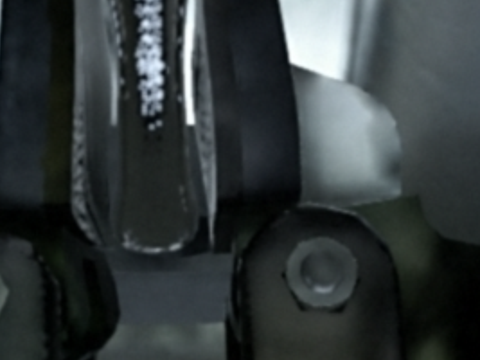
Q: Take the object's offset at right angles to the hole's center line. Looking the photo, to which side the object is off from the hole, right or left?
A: Left

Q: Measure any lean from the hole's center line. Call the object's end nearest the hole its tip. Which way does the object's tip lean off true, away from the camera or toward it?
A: Away

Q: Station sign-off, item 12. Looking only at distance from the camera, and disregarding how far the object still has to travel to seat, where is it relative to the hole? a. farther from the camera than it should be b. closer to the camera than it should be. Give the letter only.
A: b
